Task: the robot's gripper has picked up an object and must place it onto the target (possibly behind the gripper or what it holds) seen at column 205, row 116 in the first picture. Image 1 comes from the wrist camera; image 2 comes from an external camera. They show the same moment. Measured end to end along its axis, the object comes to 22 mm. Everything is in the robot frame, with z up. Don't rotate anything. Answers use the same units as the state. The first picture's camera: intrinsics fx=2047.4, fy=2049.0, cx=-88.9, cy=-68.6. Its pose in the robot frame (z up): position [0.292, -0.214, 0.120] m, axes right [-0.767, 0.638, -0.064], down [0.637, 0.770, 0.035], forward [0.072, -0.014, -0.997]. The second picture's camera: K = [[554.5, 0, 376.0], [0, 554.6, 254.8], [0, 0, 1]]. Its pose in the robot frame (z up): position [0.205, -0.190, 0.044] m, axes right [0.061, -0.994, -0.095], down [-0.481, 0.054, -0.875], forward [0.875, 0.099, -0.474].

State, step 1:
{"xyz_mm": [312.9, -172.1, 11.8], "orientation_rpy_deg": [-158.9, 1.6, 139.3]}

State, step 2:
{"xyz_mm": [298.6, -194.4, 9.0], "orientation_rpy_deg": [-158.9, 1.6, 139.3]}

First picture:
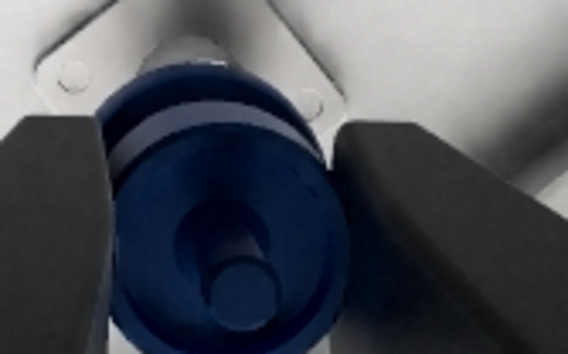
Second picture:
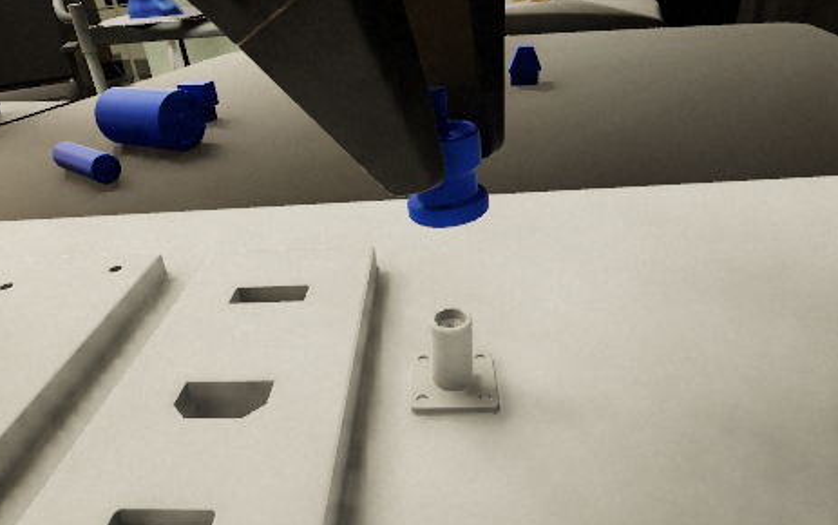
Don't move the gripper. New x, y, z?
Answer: [298.6, -194.4, 9.0]
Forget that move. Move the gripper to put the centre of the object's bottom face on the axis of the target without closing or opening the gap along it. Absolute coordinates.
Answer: [296.0, -193.9, 9.0]
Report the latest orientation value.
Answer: [-158.9, 1.6, 139.3]
